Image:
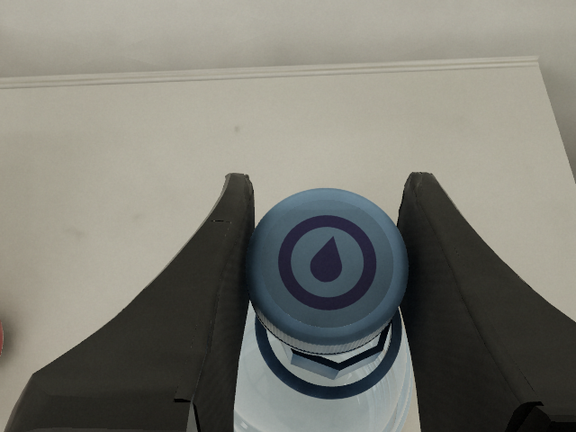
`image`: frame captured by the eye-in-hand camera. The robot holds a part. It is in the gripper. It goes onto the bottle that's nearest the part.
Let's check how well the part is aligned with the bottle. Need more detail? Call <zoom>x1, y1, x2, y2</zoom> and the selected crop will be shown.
<zoom>160, 132, 460, 432</zoom>
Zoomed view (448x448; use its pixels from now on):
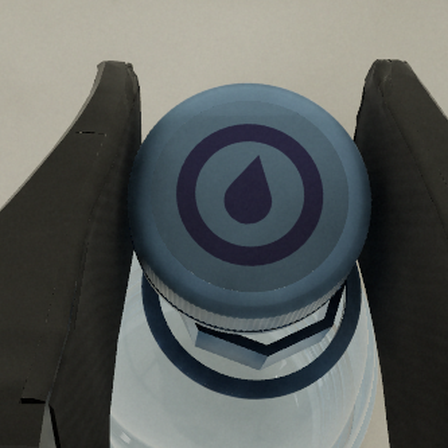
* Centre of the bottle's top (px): [260, 262]
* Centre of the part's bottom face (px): [244, 218]
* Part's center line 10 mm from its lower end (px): [248, 200]
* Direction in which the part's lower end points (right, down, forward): [0.01, 0.33, 0.94]
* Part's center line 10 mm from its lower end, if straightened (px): [252, 192]
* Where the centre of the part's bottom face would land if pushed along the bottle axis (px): [242, 226]
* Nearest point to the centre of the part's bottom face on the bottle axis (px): [262, 255]
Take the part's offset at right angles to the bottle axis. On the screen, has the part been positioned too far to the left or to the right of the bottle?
It has been positioned too far to the left.
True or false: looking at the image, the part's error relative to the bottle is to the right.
False
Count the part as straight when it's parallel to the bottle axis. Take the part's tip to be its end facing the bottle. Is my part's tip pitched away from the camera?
Yes.
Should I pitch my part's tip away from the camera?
No.
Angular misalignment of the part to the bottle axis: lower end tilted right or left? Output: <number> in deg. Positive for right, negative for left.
1
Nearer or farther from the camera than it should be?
farther
